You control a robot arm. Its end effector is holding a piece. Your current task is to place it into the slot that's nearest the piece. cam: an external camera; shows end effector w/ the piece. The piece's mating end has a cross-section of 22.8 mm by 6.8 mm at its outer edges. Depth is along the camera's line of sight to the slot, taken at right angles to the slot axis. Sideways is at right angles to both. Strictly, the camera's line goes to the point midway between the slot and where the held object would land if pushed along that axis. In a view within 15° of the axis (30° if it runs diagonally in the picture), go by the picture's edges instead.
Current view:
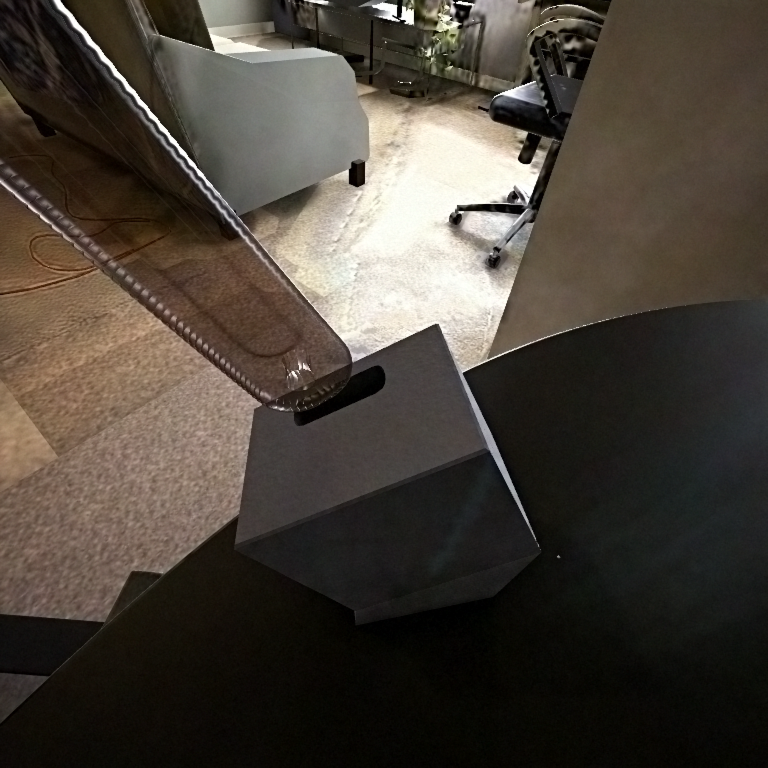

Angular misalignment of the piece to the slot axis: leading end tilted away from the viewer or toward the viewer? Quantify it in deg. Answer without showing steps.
5.3° away
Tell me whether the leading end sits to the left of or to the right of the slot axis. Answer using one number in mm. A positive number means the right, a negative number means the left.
-2
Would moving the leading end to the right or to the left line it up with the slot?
Right
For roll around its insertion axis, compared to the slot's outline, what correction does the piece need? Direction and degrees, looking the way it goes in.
Clockwise 7.2°
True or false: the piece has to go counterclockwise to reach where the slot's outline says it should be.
False.
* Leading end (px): [325, 394]
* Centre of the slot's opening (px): [338, 395]
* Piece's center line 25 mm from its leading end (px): [255, 325]
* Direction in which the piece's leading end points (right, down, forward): [0.42, 0.54, 0.73]
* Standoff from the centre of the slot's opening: 3 mm
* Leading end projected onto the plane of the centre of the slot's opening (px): [332, 402]
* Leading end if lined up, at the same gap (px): [331, 387]
